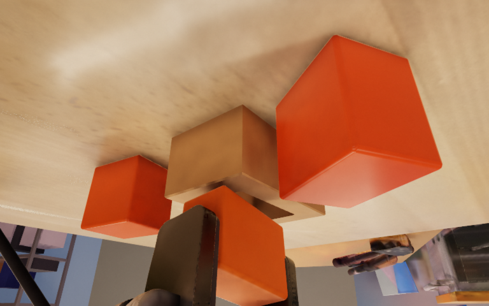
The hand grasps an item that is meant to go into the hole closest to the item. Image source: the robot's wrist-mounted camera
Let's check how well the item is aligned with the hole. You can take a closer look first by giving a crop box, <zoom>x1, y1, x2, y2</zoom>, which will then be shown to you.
<zoom>90, 26, 370, 306</zoom>
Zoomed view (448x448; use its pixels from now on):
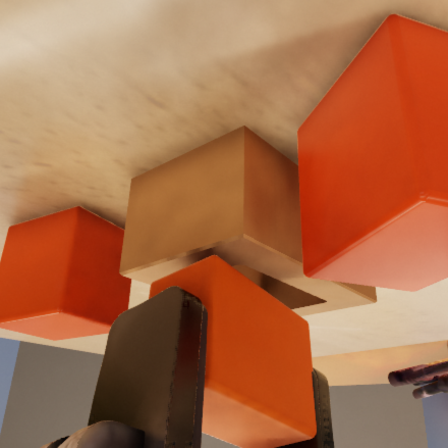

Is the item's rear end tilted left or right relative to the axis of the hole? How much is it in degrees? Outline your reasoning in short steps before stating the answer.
Leading end at [234, 302]
20 mm back along its center line: [231, 386]
If it were straight, that would be at [233, 392]
The difference has a component of 0.9 px left
At about 4.68 px/mm, that's 0.9 / 4.68 = 0.2 mm
Its rear end leans asin(0.2 / 20) = 1° that way, so its leading end points right
So: Left, 1°

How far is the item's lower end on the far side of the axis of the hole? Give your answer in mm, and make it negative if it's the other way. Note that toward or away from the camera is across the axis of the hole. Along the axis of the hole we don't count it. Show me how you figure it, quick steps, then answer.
Leading end at [234, 302], hole at [254, 293]
Gap along the axis ≈ 7.6 mm
Pushed straight in, it lands at [235, 271]
Its miss has a component of 21.4 px toward the camera
Scale that way ≈ 1.2 px/mm
Offset = 21.4 / 1.2 = 17.8 mm
So: -17.8

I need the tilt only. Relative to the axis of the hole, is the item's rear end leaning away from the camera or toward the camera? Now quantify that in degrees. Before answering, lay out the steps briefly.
If it were straight, the item would be seen about 74° from end-on
It's seen about 59° from end-on
Its rear end leans 74 - 59 = 15° toward the camera, so its leading end points away from the camera
So: Toward, 15°

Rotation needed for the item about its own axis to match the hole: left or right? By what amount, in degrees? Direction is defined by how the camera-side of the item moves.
0°

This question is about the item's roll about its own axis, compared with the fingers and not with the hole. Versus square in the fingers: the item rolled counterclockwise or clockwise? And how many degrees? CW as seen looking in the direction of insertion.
Clockwise, 1°

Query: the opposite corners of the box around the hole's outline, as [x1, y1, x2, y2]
[170, 263, 329, 314]

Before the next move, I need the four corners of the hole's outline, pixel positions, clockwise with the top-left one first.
[170, 282], [240, 263], [329, 302], [265, 314]

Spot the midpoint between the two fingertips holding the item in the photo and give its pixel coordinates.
[232, 337]

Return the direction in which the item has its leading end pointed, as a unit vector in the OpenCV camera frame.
[0.01, -0.74, 0.67]

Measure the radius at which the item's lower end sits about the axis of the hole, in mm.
18.5 mm
